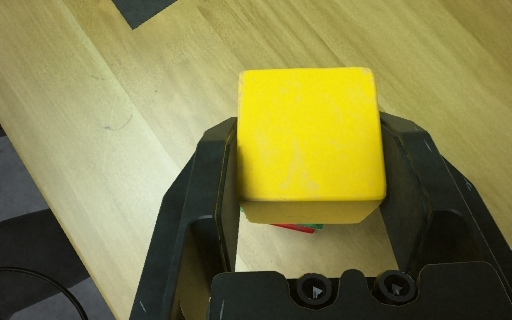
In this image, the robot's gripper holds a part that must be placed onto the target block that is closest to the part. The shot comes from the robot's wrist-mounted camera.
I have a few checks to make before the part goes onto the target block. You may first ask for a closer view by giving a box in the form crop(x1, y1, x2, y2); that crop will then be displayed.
crop(180, 90, 390, 300)
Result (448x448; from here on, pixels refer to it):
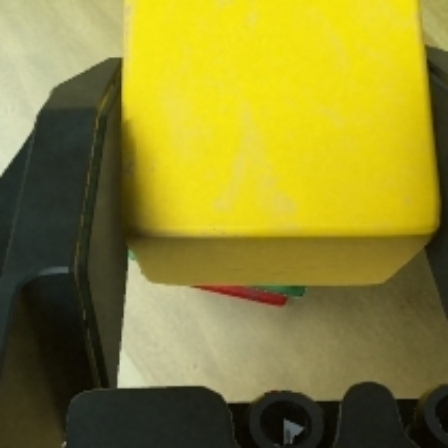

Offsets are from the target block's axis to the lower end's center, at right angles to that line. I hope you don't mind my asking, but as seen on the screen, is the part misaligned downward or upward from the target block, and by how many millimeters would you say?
Downward, 1.4 mm

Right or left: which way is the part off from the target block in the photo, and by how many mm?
Right, 4.8 mm

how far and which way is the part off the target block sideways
4.8 mm right

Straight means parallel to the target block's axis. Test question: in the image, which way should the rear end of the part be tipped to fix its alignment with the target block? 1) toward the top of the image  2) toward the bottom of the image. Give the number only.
2

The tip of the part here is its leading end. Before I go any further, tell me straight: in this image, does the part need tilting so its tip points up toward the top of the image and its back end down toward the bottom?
Yes

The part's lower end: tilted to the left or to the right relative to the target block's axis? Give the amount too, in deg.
1 degree left

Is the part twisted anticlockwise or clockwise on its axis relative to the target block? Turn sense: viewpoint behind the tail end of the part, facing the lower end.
anticlockwise

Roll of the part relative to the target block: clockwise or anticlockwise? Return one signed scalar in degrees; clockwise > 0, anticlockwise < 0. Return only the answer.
-13

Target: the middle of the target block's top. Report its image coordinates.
(233, 188)

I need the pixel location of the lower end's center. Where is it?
(259, 173)

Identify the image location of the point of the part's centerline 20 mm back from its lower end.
(266, 135)

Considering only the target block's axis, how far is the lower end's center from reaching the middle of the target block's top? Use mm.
Can't tell exactly from nearly end-on: roughly 27 to 46 mm. A side view would help.

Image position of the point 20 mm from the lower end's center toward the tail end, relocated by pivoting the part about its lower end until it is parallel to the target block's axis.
(263, 154)

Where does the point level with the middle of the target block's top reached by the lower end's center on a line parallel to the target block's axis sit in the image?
(255, 195)
